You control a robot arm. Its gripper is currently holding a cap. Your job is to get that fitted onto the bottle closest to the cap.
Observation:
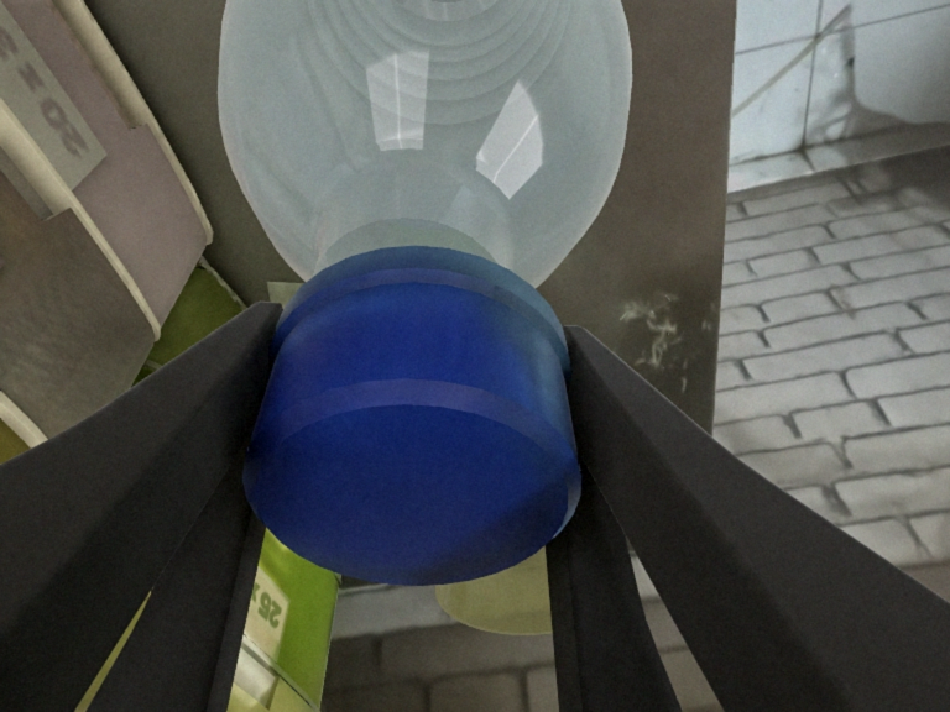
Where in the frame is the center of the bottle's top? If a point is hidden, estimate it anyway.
[410, 305]
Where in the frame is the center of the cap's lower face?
[422, 369]
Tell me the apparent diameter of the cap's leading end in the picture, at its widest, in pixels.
294 px
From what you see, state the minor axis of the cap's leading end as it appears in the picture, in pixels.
213 px
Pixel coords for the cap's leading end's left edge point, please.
[273, 359]
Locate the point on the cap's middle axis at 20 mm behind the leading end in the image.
[413, 510]
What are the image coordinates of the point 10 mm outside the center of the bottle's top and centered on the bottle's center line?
[406, 356]
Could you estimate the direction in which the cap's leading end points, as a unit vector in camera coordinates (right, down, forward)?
[-0.02, -0.68, 0.74]
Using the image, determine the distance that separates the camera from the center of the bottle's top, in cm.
8.4 cm
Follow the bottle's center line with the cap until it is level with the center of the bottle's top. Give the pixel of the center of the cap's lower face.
[425, 317]
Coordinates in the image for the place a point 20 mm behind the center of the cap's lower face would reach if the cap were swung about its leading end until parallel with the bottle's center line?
[413, 508]
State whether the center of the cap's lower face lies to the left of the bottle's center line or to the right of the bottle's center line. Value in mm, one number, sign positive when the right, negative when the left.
2.0
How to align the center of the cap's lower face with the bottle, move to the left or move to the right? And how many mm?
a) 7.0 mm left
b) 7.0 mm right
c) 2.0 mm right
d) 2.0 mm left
d
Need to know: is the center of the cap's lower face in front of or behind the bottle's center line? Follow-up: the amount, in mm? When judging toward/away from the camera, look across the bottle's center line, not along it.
Behind, 1.7 mm
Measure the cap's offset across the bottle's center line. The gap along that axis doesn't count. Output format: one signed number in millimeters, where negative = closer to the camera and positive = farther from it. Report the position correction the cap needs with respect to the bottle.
-1.7
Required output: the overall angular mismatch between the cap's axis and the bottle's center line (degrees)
0.7°
